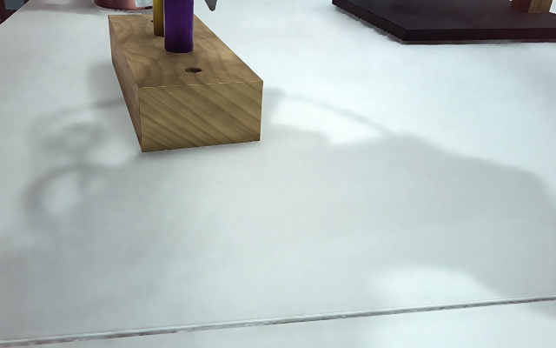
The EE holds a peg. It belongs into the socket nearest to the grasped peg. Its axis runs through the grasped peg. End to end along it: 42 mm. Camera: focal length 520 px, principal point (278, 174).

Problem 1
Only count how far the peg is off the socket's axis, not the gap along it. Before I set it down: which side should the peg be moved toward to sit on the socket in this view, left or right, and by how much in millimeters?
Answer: Left, 7.0 millimeters

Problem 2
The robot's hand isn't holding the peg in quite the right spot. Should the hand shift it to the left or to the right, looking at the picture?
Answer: It should shift it to the left.

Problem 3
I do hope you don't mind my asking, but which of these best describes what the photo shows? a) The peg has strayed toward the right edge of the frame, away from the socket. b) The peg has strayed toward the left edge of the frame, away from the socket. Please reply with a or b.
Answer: a

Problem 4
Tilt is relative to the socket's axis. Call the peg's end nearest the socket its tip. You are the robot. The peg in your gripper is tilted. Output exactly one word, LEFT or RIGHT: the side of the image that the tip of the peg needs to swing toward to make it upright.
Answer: LEFT
